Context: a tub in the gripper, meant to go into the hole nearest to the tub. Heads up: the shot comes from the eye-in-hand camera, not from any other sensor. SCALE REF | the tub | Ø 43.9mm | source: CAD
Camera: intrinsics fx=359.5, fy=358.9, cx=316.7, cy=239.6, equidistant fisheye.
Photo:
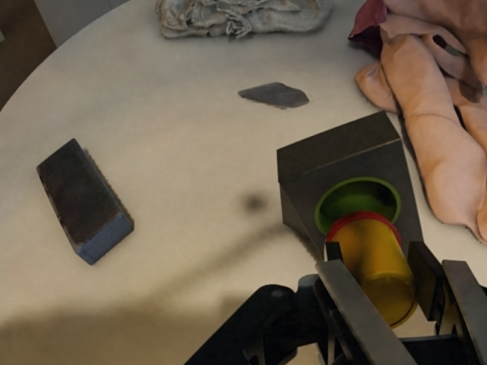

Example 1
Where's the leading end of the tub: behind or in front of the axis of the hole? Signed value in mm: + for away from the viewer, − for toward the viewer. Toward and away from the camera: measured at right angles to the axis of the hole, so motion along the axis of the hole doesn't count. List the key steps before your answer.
Leading end at (360, 243), hole at (358, 212)
Gap along the axis ≈ 8.4 mm
Pushed straight in, it lands at (357, 233)
Its miss has a component of 19.3 px away from the viewer
Scale that way ≈ 1.21 px/mm
Offset = 19.3 / 1.21 = 16.0 mm
Answer: 16.0
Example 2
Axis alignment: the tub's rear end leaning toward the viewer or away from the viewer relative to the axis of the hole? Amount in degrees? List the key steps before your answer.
If it were straight, the tub would be seen about 48° from end-on
It's seen about 31° from end-on
Its rear end leans 48 - 31 = 17° toward the viewer, so its leading end points away from the viewer
Answer: toward, 17 deg
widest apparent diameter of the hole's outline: 80 px
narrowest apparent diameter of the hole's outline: 58 px
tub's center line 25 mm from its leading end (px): (368, 266)
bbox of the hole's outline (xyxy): [318, 180, 397, 240]
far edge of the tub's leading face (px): (369, 271)
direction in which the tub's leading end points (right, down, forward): [-0.07, -0.48, 0.88]
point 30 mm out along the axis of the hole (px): (370, 251)
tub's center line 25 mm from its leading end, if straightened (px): (369, 277)
